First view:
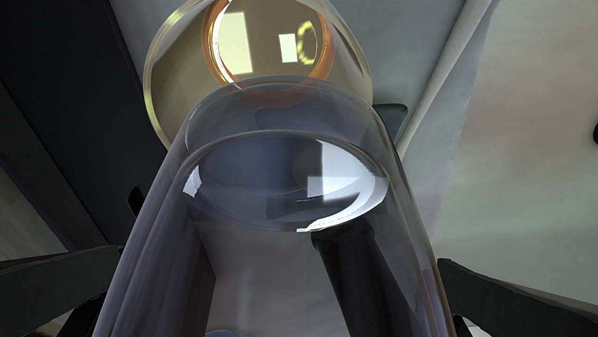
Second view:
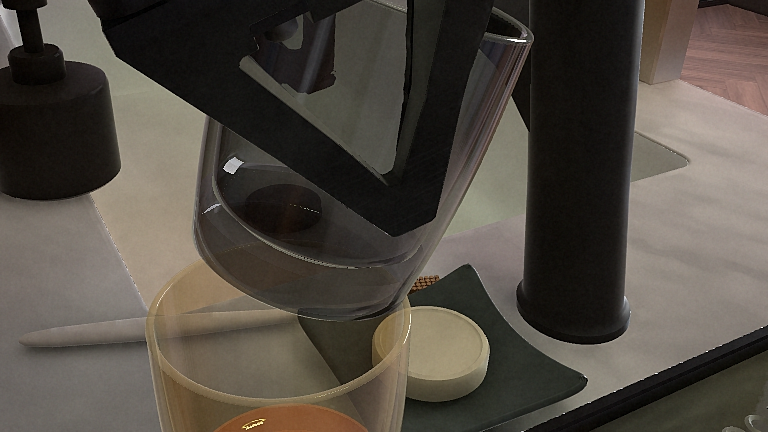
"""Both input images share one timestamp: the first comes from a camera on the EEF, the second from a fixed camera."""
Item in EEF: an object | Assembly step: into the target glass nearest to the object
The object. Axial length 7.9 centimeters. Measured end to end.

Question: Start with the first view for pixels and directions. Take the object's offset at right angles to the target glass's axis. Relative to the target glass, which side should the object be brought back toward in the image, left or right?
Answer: Left

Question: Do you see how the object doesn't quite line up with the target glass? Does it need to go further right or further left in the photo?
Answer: It needs to go further left.

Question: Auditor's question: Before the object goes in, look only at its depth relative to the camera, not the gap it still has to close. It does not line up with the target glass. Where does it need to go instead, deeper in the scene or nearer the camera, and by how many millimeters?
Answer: Nearer the camera, 8.1 mm

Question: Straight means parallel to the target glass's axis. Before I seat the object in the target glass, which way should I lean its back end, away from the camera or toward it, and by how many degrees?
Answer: Toward the camera, by 18 degrees.

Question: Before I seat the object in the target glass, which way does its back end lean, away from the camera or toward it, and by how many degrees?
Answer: Away from the camera, by 18 degrees.
